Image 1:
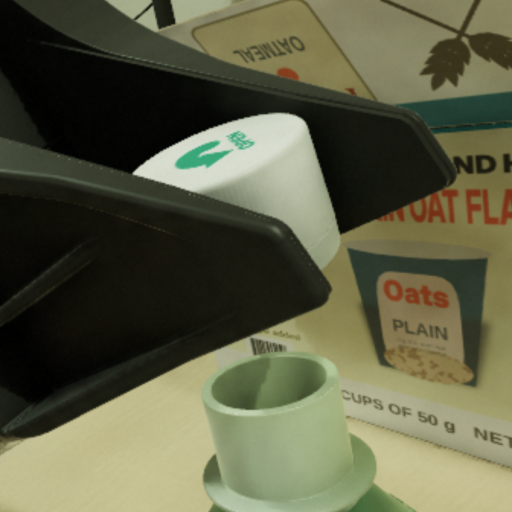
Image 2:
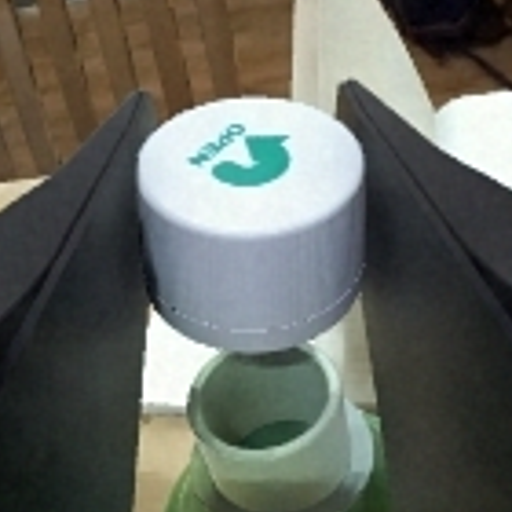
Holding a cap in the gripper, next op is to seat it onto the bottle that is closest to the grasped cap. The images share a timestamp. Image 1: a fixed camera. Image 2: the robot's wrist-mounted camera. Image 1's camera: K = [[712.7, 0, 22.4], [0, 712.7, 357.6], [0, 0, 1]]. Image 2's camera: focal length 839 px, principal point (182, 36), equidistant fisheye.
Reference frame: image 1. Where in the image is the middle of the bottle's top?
(267, 380)

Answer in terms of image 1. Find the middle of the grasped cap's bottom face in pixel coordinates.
(244, 263)

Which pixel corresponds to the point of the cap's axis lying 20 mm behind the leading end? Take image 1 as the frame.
(210, 156)

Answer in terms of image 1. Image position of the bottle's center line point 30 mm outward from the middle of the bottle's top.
(235, 232)

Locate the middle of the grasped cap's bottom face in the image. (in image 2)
(253, 271)

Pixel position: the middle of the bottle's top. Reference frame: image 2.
(262, 394)

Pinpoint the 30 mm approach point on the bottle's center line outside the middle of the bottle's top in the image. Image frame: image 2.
(226, 269)

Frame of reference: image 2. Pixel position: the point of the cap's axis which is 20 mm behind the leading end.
(249, 160)

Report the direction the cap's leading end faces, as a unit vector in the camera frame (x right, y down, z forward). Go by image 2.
[0.07, 0.88, 0.48]

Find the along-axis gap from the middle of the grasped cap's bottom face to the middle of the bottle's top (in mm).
25.4 mm

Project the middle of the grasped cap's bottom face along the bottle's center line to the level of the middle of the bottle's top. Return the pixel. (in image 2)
(280, 375)

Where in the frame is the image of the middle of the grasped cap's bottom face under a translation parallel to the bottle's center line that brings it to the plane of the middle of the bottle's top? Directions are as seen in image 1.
(271, 391)

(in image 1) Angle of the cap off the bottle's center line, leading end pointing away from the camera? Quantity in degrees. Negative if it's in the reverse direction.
7

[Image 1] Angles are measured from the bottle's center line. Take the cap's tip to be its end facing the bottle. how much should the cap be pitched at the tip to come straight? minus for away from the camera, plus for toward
+7°

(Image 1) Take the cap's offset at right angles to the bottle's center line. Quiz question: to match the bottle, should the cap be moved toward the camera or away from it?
Away from it

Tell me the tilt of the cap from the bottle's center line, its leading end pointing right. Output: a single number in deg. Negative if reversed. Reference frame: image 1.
5

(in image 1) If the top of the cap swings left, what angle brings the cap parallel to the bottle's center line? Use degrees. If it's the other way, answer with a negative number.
-5
